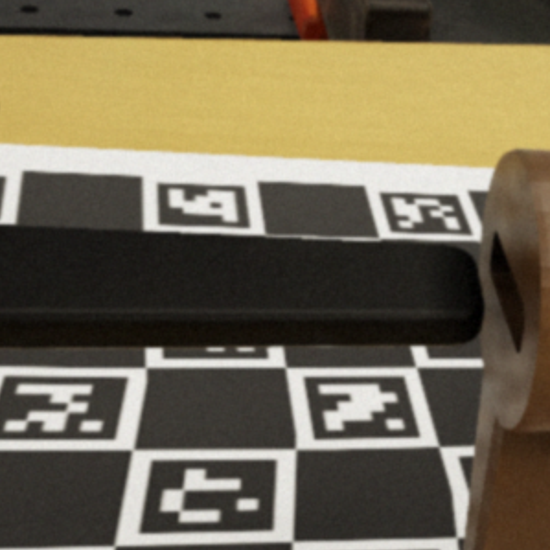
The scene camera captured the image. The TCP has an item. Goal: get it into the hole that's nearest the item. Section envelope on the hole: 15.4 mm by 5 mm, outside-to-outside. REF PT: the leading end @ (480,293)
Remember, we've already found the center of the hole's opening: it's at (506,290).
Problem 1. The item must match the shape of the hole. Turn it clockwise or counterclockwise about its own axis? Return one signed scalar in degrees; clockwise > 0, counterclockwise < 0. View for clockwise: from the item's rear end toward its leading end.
-4

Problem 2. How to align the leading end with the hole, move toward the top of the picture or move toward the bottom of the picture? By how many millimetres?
0.3 mm up

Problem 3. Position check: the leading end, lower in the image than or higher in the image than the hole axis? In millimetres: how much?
0.3 mm lower

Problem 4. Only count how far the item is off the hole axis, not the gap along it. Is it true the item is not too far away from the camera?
No

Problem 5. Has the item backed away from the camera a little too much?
Yes

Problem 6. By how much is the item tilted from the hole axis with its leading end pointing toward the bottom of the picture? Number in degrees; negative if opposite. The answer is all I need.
1

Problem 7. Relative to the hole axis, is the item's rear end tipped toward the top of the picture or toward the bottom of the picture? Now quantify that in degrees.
1° up

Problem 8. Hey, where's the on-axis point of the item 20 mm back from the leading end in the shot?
(261,288)

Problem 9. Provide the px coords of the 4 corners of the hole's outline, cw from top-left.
(495,225), (526,313), (519,359), (488,269)

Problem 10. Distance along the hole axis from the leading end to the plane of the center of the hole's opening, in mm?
1.4 mm

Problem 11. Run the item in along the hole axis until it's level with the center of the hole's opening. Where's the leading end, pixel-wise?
(495,293)

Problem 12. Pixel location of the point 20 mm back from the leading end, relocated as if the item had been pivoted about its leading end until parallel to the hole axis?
(261,292)
